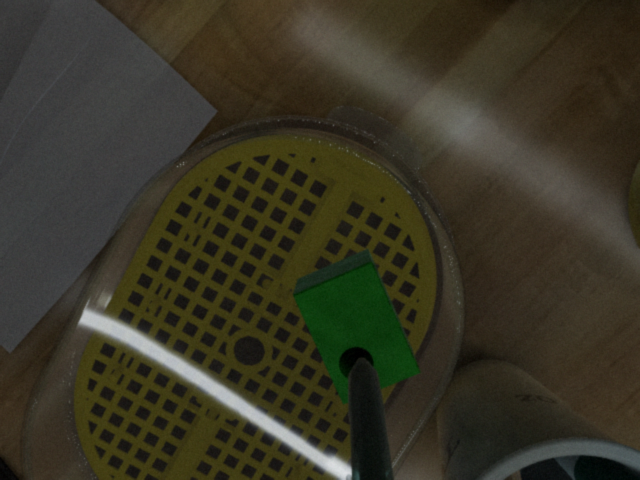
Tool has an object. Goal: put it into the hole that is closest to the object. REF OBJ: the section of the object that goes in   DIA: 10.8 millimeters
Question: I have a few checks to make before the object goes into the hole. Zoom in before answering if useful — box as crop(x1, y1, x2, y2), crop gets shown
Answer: crop(320, 310, 420, 410)
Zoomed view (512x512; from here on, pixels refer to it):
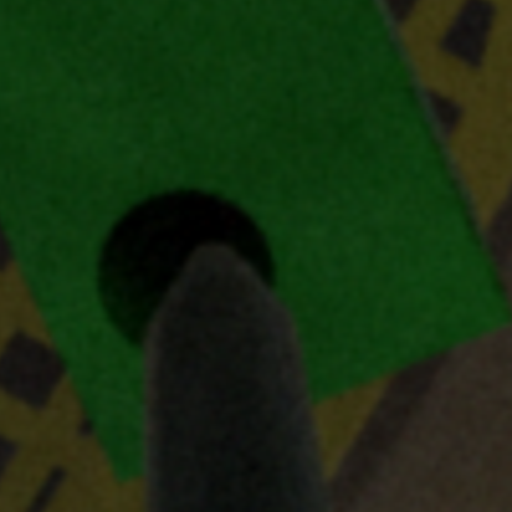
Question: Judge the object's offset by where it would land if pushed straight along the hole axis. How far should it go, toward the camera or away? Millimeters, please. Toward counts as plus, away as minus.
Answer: -3 mm
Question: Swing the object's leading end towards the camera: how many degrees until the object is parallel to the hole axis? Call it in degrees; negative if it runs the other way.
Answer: 0
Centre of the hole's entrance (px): x=185, y=275
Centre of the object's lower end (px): x=214, y=260
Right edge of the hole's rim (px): x=274, y=269
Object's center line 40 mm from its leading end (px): x=233, y=478
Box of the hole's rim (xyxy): [97, 190, 274, 360]
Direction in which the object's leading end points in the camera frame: [0.03, -0.15, 0.99]
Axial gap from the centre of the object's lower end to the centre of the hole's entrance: 6 mm
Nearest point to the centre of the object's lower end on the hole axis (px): x=187, y=305
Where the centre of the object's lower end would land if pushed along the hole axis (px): x=211, y=232
